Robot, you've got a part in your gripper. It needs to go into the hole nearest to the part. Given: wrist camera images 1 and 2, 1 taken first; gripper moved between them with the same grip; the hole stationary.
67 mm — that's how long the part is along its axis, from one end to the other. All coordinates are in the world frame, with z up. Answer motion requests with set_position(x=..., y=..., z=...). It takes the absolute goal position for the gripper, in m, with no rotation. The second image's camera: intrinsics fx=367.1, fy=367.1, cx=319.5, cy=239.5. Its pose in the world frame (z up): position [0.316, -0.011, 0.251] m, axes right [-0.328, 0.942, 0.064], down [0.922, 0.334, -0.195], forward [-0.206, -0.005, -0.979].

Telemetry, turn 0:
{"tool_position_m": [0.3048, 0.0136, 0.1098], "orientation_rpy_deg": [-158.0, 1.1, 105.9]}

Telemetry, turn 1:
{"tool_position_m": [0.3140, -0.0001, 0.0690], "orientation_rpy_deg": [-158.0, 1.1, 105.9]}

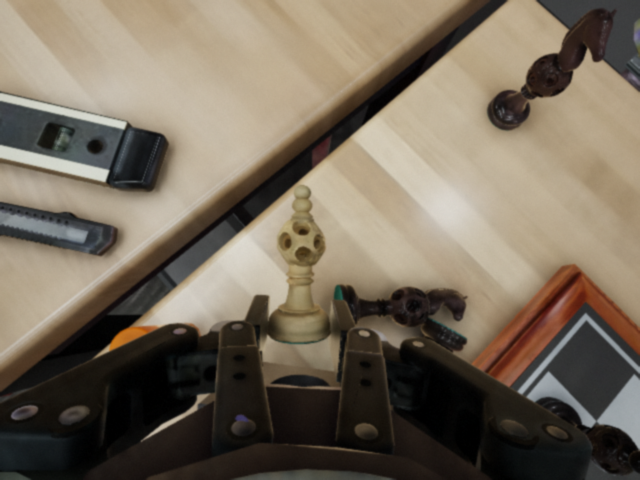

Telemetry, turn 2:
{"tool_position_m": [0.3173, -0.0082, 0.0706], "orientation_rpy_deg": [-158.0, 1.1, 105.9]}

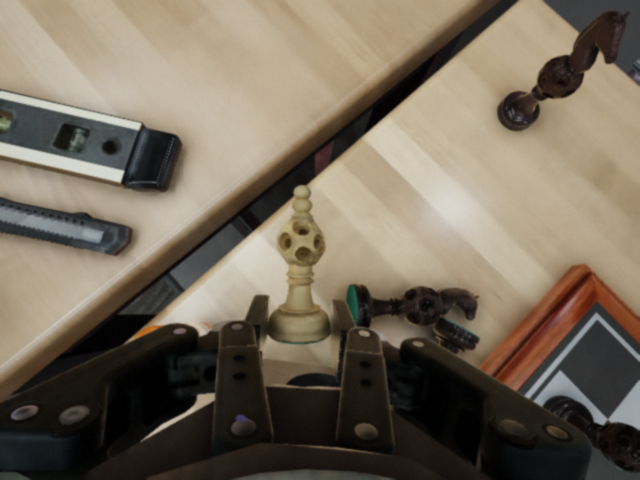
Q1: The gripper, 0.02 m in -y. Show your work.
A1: Now at [0.3173, -0.0082, 0.0706]
Move by [0.0000, -0.0200, 0.0000]
x: 0.3173 + 0.0000 = 0.3173
y: -0.0082 - 0.0200 = -0.0282
z: 0.0706 + 0.0000 = 0.0706
Answer: set_position(x=0.3173, y=-0.0282, z=0.0706)
